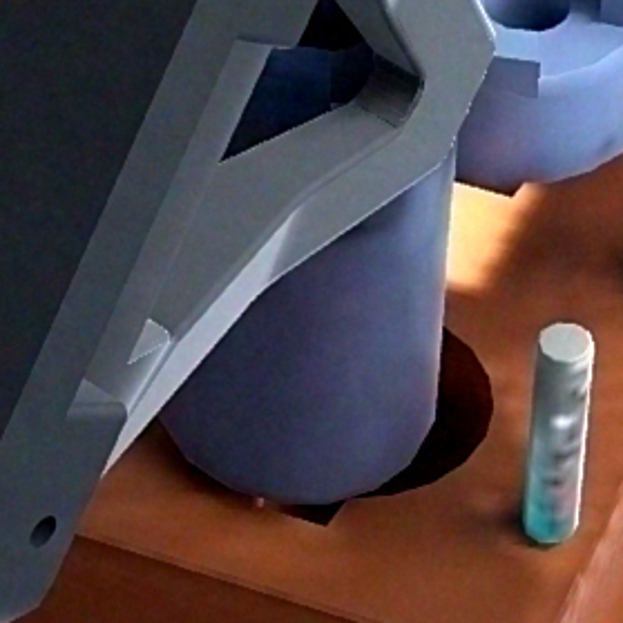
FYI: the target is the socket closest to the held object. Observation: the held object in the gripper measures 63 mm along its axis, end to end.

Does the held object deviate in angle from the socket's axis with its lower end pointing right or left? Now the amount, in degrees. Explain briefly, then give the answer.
Lower end at (295, 411)
30 mm back along its center line: (304, 190)
If it were straight, that would be at (296, 194)
The difference has a component of 7.6 px right
At about 10.12 px/mm, that's 7.6 / 10.12 = 0.8 mm
Its rear end leans asin(0.8 / 30) = 2° that way, so its lower end points left
Final answer: left, 2°

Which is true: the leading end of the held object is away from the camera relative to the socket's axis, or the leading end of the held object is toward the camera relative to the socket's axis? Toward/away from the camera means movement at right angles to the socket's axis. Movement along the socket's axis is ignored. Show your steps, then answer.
Lower end at (295, 411), socket at (352, 411)
Gap along the axis ≈ 1.7 mm
Pushed straight in, it lands at (294, 423)
Its miss has a component of 12.7 px toward the camera
Scale that way ≈ 6.67 px/mm
Offset = 12.7 / 6.67 = 1.9 mm
Final answer: toward

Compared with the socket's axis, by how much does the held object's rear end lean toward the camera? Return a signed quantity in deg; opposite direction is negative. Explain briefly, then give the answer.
If it were straight, the held object would be seen about 45° from end-on
It's seen about 47° from end-on
Its rear end leans 47 - 45 = 2° away from the camera, so its lower end points toward the camera
Final answer: -2

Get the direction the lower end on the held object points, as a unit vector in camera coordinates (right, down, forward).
[-0.06, 0.77, 0.63]

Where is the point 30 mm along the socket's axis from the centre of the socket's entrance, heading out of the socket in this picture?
(357, 196)
